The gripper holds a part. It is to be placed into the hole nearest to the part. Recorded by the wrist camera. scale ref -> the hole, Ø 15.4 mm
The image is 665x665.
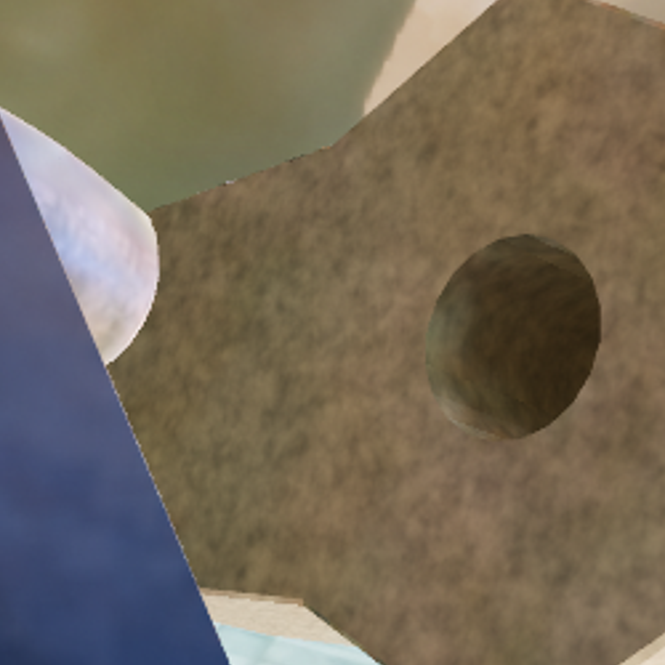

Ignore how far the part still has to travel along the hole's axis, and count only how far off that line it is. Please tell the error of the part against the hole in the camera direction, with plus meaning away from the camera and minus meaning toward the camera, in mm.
+4.8 mm

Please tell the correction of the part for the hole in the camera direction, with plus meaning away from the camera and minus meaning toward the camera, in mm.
-4.8 mm

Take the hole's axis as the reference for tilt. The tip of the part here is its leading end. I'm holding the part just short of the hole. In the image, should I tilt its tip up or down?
Up

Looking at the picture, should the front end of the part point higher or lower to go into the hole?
higher

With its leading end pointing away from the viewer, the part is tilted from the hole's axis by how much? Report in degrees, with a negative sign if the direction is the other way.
-5

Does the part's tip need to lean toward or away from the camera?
It needs to lean away from the camera.
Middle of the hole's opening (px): [510, 336]
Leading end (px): [103, 298]
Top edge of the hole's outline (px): [547, 237]
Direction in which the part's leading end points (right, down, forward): [0.70, 0.43, 0.57]
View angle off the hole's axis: 38°
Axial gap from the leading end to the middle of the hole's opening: 0.0339 m
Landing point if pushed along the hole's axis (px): [424, 416]
